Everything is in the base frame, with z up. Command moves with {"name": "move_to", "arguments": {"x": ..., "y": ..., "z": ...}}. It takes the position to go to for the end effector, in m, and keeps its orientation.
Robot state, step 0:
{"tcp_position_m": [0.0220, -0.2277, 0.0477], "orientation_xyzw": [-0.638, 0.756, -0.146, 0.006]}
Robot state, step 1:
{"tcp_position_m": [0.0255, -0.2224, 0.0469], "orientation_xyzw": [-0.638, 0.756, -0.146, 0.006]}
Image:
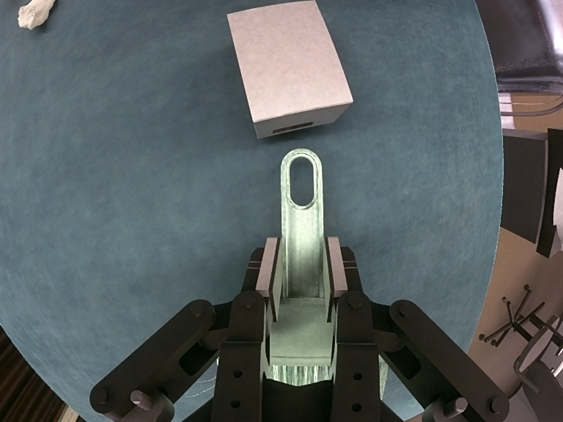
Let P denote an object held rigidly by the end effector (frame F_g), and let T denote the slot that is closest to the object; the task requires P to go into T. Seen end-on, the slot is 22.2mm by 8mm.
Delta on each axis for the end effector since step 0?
[0.0035, 0.0053, -0.0008]
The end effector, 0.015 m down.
{"name": "move_to", "arguments": {"x": 0.0255, "y": -0.2224, "z": 0.0319}}
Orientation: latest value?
[-0.638, 0.756, -0.146, 0.006]
